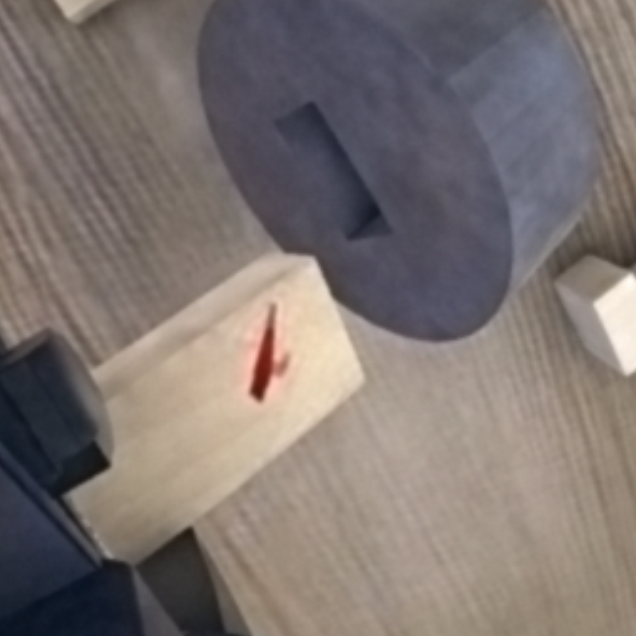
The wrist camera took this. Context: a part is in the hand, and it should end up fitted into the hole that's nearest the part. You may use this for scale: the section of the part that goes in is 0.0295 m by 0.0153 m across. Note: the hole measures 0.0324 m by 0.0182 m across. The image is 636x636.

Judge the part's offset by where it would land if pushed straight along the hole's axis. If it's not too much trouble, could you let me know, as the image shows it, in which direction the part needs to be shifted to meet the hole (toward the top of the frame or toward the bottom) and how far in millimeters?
Toward the top of the frame, 20.9 mm
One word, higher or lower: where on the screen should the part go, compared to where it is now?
higher
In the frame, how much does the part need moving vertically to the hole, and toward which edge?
20.9 mm, toward the top edge
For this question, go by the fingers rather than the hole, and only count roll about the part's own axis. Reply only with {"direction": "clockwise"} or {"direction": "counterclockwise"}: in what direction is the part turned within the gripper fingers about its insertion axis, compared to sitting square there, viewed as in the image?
{"direction": "clockwise"}
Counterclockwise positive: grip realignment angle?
+11°
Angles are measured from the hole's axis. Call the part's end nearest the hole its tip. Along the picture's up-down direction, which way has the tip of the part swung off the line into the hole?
Downward
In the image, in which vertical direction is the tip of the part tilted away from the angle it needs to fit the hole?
Down
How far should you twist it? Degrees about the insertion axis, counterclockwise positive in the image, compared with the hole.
+10
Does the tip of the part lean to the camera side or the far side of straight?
It leans to the far side, by 4°.
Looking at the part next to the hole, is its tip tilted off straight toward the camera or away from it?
Its tip is tilted off away from the camera.
